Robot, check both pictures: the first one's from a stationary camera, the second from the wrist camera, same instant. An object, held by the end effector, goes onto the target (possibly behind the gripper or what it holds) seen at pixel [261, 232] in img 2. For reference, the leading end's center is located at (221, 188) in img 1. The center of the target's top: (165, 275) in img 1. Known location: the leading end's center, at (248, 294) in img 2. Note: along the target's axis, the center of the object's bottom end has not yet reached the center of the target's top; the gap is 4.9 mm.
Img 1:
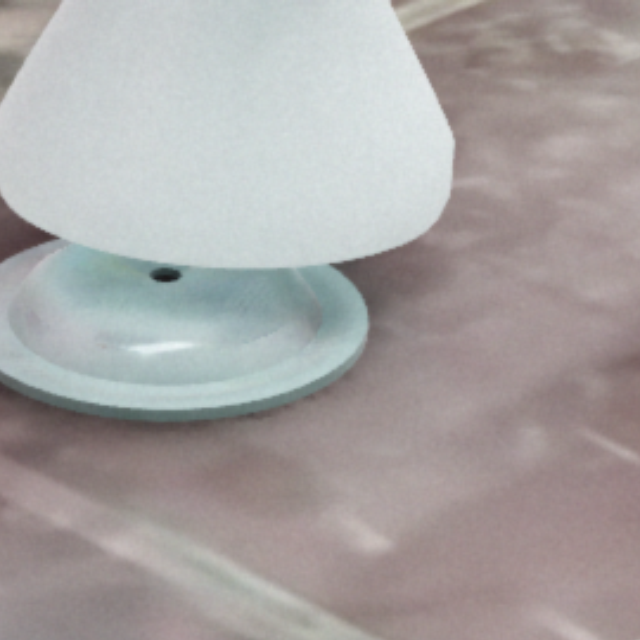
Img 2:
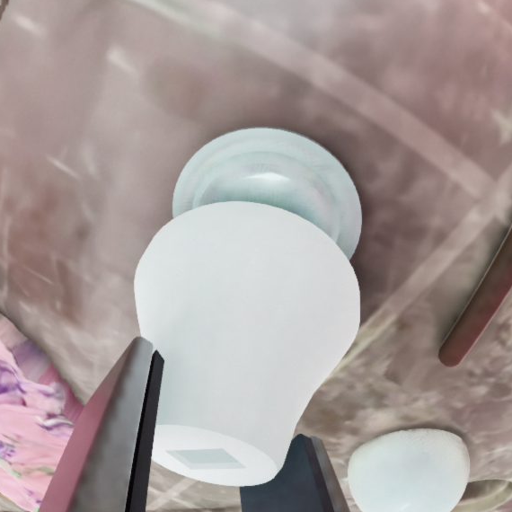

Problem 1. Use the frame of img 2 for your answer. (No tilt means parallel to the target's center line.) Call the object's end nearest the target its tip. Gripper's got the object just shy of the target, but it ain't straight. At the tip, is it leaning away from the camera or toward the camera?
Toward

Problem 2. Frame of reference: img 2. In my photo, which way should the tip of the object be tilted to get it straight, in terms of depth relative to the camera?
Away from the camera

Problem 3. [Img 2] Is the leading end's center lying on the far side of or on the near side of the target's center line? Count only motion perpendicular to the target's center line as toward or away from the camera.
Far side
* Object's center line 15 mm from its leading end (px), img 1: (227, 76)
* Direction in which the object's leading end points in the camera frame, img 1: [-0.05, 0.93, 0.37]
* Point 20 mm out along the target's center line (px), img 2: (248, 278)
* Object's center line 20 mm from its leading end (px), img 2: (233, 353)
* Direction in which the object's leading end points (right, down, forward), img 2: [0.19, -0.66, 0.73]
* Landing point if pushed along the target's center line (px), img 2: (251, 283)
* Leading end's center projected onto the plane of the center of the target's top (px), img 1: (221, 223)
